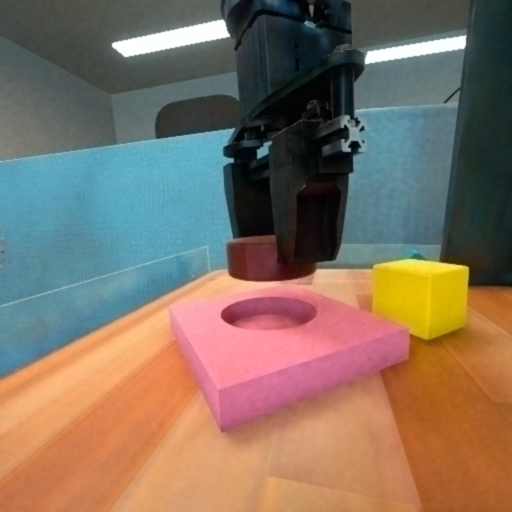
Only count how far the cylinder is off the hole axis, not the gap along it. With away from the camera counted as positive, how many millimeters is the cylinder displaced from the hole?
8 mm

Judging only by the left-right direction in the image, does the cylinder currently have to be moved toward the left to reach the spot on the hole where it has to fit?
Yes
